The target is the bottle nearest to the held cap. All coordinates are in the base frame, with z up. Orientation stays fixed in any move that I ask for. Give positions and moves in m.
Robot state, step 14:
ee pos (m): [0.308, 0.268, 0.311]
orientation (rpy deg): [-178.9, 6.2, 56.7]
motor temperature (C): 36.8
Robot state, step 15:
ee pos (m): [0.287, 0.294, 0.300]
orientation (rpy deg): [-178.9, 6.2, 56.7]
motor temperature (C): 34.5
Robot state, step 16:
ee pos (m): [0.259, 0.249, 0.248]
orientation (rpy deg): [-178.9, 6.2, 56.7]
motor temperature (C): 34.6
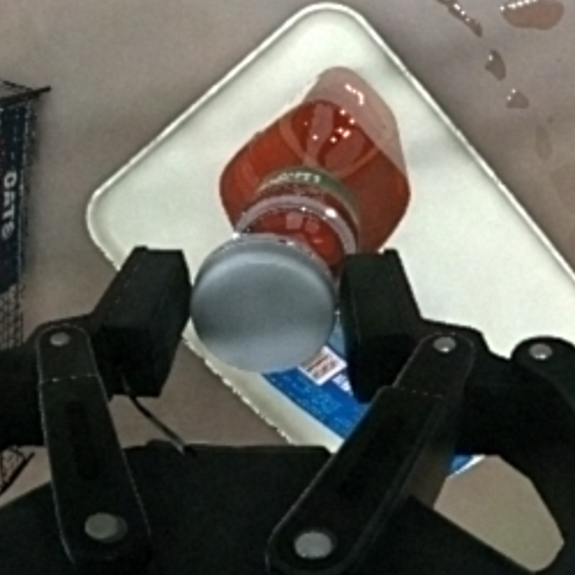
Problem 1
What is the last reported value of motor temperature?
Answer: 34.6 C

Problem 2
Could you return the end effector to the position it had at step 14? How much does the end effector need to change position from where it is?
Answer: [0.049, 0.019, 0.063]

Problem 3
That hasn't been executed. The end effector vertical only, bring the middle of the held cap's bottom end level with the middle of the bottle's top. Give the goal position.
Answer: [0.259, 0.249, 0.233]
